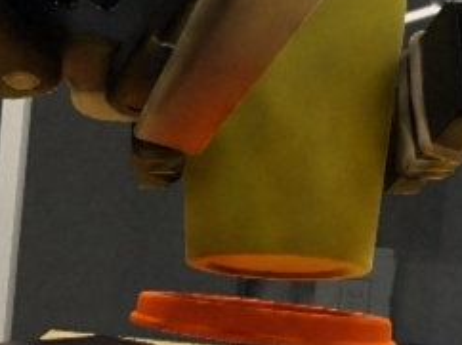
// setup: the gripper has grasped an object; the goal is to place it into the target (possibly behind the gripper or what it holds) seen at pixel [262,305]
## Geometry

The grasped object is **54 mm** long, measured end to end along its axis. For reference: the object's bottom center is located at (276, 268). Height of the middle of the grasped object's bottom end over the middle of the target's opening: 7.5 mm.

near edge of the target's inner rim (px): (261, 309)
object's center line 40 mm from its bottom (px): (286, 76)
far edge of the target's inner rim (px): (263, 302)
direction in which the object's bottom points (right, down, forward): [-0.08, 0.99, -0.11]
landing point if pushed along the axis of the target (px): (272, 306)
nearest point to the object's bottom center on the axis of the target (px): (266, 268)
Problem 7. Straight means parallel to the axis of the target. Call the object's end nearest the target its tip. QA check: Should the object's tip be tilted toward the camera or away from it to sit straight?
The tip should be tilted 7.7° away from the camera.
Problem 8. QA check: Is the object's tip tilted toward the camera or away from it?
The tip is tilted 7.7° toward the camera.
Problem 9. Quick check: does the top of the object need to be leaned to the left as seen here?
No.
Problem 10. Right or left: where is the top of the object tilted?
left
